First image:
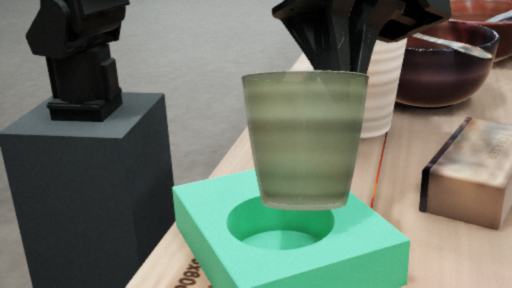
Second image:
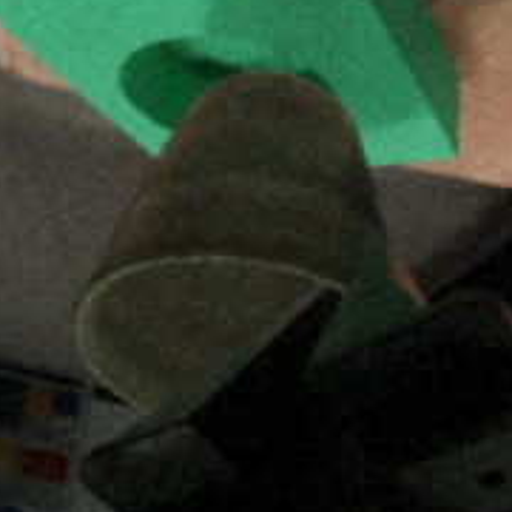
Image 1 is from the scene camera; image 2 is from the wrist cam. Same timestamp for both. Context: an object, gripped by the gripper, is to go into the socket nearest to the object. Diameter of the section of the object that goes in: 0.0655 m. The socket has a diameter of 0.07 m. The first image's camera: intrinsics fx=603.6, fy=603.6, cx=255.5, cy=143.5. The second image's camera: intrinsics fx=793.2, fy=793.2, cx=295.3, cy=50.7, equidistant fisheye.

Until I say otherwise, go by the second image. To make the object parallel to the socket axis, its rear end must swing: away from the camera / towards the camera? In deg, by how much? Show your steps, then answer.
If it were straight, the object would be seen about 64° from end-on
It's seen about 42° from end-on
Its rear end leans 64 - 42 = 22° towards the camera, so its leading end points away from the camera
Final answer: Away, 22 degrees
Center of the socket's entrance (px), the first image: (280, 219)
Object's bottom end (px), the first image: (304, 205)
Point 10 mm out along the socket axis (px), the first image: (280, 206)
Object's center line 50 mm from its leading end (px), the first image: (304, 127)
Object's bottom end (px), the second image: (271, 138)
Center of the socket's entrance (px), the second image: (227, 99)
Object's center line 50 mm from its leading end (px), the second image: (252, 262)
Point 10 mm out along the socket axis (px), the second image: (222, 127)
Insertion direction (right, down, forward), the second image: [0.12, -0.84, 0.54]
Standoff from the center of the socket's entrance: 10.9 mm
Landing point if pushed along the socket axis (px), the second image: (275, 107)
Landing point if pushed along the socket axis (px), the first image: (304, 220)
